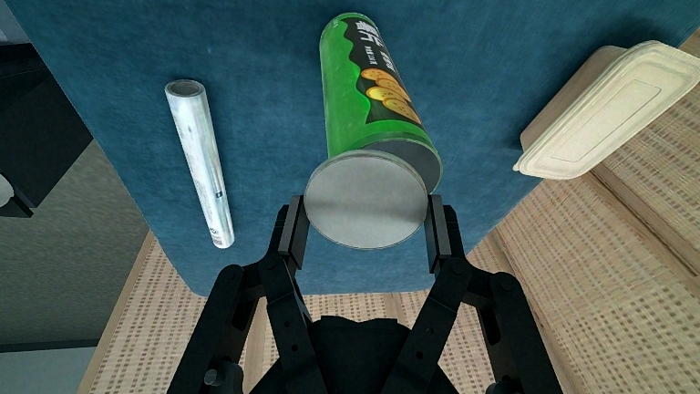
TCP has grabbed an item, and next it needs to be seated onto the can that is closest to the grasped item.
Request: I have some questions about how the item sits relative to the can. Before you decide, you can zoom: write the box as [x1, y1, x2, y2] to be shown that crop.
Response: [190, 60, 450, 320]
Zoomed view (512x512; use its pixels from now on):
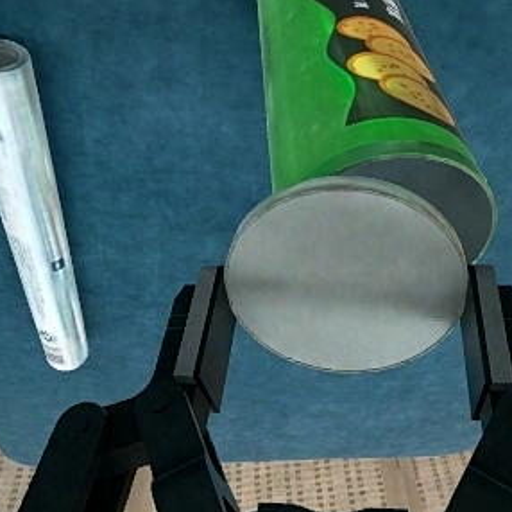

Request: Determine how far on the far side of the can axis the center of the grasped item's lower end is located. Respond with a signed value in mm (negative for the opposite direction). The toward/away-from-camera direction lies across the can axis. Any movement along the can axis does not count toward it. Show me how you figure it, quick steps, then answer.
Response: Leading end at (344, 279), can at (386, 244)
Gap along the axis ≈ 9.3 mm
Pushed straight on, it lands at (340, 255)
Its miss has a component of 1.2 px away from the camera
Scale that way ≈ 2.16 px/mm
Offset = 1.2 / 2.16 = 0.6 mm
So: 0.6

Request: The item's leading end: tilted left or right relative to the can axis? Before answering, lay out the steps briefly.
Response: Leading end at (344, 279)
10 mm back along its center line: (343, 302)
If it were straight, that would be at (349, 306)
The difference has a component of 5.1 px left
At about 3.53 px/mm, that's 5.1 / 3.53 = 1.4 mm
Its tail end leans asin(1.4 / 10) = 8° that way, so its leading end points right
So: right

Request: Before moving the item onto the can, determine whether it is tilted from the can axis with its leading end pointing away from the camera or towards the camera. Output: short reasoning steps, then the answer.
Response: Leading end at (344, 279)
10 mm back along its center line: (343, 302)
If it were straight, that would be at (349, 306)
The difference has a component of 4.5 px towards the camera
At about 2.09 px/mm, that's 4.5 / 2.09 = 2.2 mm
Its tail end leans asin(2.2 / 10) = 13° that way, so its leading end points away from the camera
So: away
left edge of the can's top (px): (278, 268)
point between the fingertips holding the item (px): (344, 282)
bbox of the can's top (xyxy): [275, 152, 497, 310]
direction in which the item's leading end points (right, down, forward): [0.08, -0.63, 0.77]
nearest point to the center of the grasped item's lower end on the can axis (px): (392, 267)
